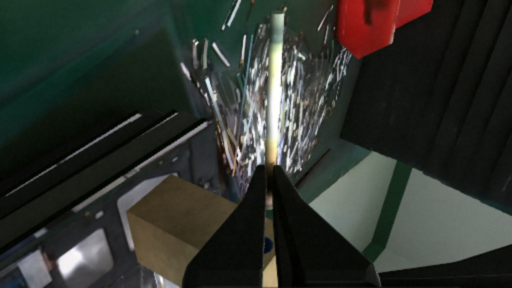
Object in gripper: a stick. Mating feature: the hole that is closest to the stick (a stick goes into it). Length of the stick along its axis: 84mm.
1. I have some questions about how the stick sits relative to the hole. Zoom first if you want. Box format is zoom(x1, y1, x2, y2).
zoom(180, 130, 320, 270)
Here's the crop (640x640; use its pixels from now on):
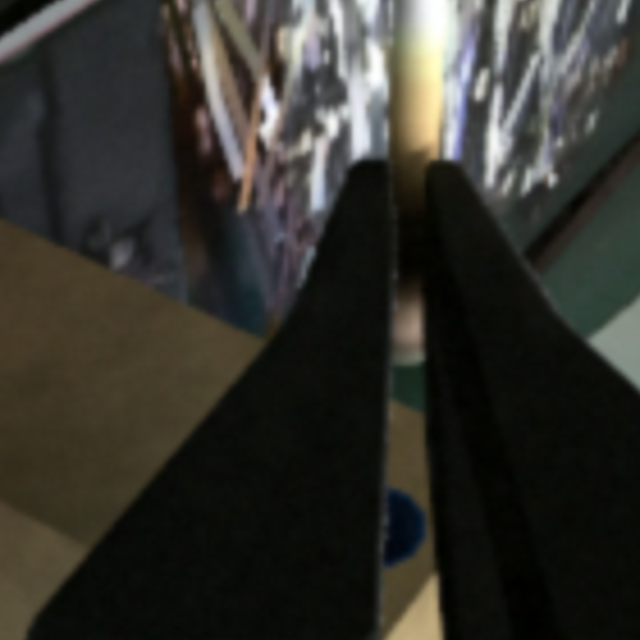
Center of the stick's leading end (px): [403, 349]
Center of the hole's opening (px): [373, 525]
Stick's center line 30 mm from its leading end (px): [416, 81]
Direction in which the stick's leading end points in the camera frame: [-0.02, 0.86, 0.52]
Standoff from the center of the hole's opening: 25.9 mm
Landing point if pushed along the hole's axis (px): [397, 528]
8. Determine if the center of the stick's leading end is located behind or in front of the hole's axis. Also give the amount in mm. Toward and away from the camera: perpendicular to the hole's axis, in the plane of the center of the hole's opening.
In front, 0.3 mm
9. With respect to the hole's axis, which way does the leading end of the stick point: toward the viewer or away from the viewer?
Toward
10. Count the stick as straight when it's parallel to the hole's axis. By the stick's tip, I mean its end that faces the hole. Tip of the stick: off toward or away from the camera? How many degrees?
Toward, 6.0°
